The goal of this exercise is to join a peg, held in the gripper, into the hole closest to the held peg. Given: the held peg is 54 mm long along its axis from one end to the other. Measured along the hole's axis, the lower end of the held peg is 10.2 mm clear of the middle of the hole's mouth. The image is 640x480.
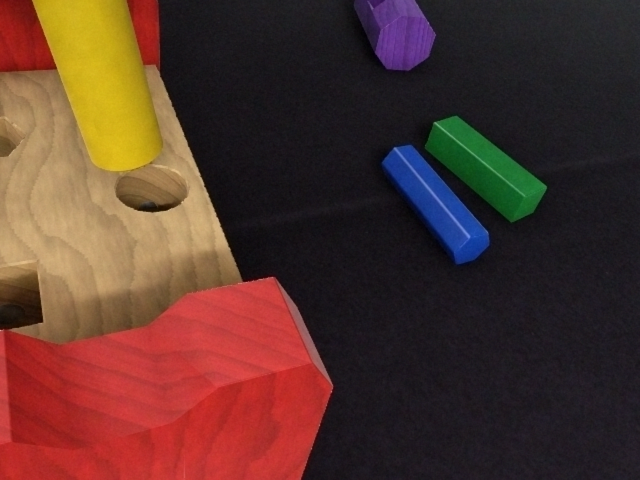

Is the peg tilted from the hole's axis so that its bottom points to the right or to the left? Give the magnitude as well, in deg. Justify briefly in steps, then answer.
Bottom at (128, 152)
30 mm back along its center line: (86, 19)
If it were straight, that would be at (118, 22)
The difference has a component of 32.5 px to the left
At about 5.78 px/mm, that's 32.5 / 5.78 = 5.6 mm
Its upper end leans asin(5.6 / 30) = 11° that way, so its bottom points to the right
Answer: 11 degrees right
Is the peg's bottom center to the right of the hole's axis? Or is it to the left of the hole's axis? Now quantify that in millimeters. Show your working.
Bottom at (128, 152), hole at (152, 187)
Gap along the axis ≈ 10.2 mm
Pushed straight in, it lands at (130, 187)
Its miss has a component of 21.8 px to the left
Scale that way ≈ 4.49 px/mm
Offset = 21.8 / 4.49 = 4.9 mm
Answer: 4.9 mm left
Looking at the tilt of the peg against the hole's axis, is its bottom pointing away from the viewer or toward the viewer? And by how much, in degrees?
3 degrees toward
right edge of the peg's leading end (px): (164, 146)
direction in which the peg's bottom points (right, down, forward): [0.03, 0.71, 0.70]
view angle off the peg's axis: 56 degrees
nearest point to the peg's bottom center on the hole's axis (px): (151, 152)
